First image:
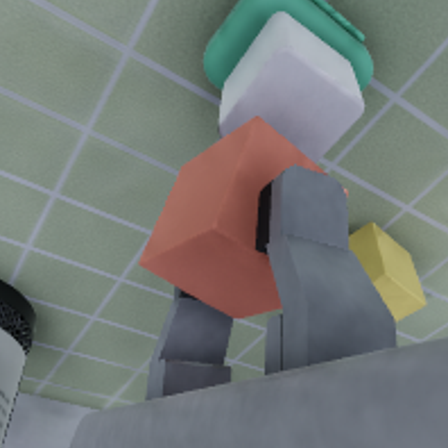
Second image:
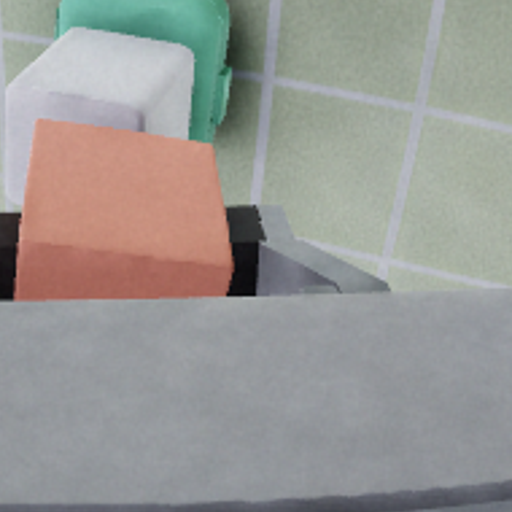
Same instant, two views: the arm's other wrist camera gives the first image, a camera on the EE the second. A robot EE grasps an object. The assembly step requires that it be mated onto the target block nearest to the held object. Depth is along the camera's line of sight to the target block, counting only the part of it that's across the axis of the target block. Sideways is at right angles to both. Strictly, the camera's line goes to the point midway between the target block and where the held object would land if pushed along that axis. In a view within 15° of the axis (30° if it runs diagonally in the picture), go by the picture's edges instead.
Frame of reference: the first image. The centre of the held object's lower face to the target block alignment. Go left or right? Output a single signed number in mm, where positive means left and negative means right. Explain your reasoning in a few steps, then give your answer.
Leading end at (263, 177), target block at (292, 120)
Gap along the axis ≈ 10.8 mm
Pushed straight on, it lands at (262, 155)
Its miss has a component of 34.3 px left
Scale that way ≈ 3.42 px/mm
Offset = 34.3 / 3.42 = 10.0 mm
Final answer: -10.0

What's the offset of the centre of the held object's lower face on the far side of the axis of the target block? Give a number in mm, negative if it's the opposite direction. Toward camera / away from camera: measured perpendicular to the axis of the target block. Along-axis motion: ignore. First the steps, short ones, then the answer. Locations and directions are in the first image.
The first image: leading end at (263, 177), target block at (292, 120)
The second image: leading end at (113, 200), target block at (69, 159)
Let g be the gap along the axis, d the offset away from the first image's camera, and s the offset to the right in the first image
s ≈ -10.0 mm
In the first image it looks 14.3 mm out along the axis: 0.54 g + 0.84 d + 0.05 s = 14.3
In the second image it looks 0.2 mm out along the axis: 0.62 g - 0.77 d - 0.16 s = 0.2
Solving: g = 10.9 mm, d = 10.6 mm
Final answer: 10.6

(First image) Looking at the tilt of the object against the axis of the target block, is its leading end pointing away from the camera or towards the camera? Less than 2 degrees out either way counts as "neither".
towards

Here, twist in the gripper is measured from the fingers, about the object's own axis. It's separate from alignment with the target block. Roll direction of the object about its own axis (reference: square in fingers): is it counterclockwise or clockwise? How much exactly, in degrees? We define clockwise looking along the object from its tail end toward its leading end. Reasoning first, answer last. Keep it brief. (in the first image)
Across its leading end, its midline runs from (216, 141) to (306, 210)
Square in the fingers, that would run from (210, 146) to (312, 207)
So it's rolled about 10° clockwise
Final answer: clockwise, 10 degrees

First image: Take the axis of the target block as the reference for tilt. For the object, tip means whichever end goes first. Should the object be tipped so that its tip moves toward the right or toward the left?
Its tip should move toward the left.

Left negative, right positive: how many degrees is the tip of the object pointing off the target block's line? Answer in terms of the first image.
18°

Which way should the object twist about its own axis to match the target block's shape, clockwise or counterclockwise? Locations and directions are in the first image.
counterclockwise

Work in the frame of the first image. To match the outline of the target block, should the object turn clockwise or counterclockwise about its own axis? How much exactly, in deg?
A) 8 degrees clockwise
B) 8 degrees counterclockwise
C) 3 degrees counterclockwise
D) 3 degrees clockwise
B
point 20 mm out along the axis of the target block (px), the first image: (299, 163)
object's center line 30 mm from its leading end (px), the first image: (235, 269)
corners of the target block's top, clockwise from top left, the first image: (282, 41), (373, 106), (300, 183), (212, 134)
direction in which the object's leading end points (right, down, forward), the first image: [0.23, -0.83, 0.52]
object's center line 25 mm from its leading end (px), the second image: (109, 288)
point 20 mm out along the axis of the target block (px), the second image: (27, 206)
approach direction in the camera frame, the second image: [0.37, -0.53, 0.76]
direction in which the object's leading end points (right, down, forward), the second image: [0.02, -0.66, 0.75]
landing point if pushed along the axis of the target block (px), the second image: (132, 175)

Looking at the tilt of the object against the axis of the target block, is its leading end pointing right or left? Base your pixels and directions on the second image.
left

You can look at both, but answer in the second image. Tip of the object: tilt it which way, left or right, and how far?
21° to the right
